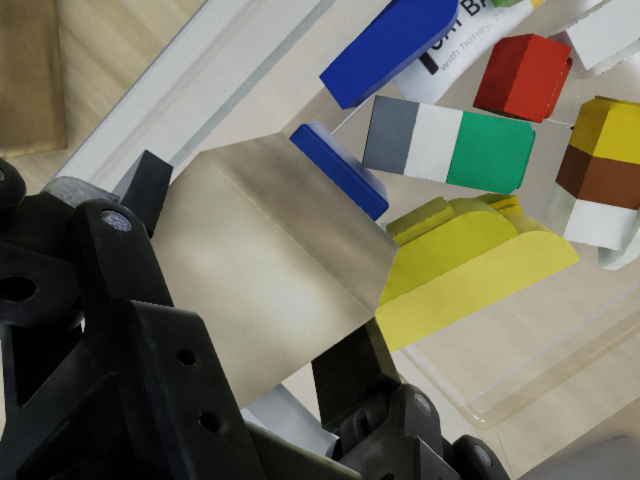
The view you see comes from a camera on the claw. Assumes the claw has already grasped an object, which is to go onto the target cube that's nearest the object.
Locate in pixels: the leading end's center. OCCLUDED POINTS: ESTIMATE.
[281, 240]
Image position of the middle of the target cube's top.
[306, 208]
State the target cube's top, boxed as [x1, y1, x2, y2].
[225, 122, 390, 286]
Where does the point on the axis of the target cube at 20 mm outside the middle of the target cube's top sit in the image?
[300, 218]
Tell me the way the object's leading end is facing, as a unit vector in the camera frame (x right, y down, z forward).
[0.25, -0.32, 0.91]
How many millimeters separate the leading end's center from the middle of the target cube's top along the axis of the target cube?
Can't tell exactly when looking along the axis: about 39 to 61 mm. A look from the side would help.
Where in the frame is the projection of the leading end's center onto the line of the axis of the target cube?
[287, 236]
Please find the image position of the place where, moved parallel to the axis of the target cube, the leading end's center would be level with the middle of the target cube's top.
[302, 210]
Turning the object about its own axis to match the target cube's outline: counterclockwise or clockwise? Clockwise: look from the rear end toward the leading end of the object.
Counterclockwise
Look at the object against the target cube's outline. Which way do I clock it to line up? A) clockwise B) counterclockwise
B
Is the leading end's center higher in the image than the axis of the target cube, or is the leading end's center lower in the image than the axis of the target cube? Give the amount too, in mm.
1.3 mm lower
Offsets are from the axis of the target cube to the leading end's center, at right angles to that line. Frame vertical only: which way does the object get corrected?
Toward the top
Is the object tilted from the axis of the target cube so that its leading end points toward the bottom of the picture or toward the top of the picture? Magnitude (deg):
4 deg up
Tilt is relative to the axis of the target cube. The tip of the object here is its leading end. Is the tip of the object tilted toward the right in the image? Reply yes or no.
yes
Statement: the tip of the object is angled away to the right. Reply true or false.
true
